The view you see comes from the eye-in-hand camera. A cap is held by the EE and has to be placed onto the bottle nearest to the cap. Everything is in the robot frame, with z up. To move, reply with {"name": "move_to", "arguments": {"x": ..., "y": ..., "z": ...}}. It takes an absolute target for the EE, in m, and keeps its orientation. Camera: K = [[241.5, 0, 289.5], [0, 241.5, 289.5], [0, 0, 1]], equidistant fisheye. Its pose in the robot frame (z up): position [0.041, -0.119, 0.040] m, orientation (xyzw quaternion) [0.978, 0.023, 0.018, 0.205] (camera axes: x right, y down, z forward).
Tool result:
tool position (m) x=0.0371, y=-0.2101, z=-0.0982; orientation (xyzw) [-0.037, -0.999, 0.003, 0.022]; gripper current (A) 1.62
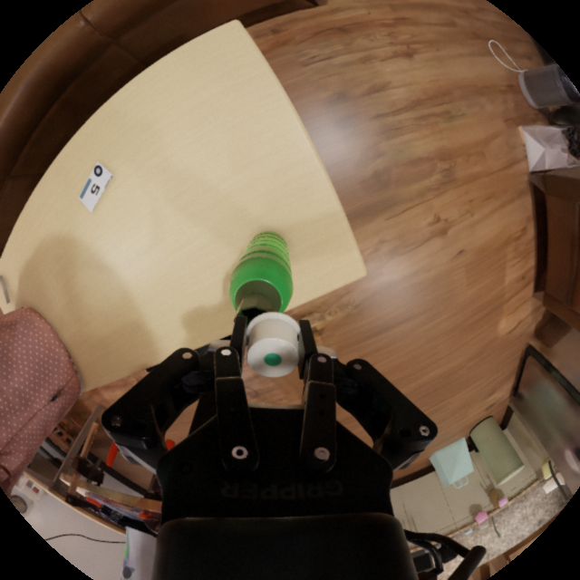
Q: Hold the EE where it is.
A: {"name": "move_to", "arguments": {"x": 0.0371, "y": -0.2101, "z": -0.0982}}
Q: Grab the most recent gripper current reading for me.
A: 1.62 A
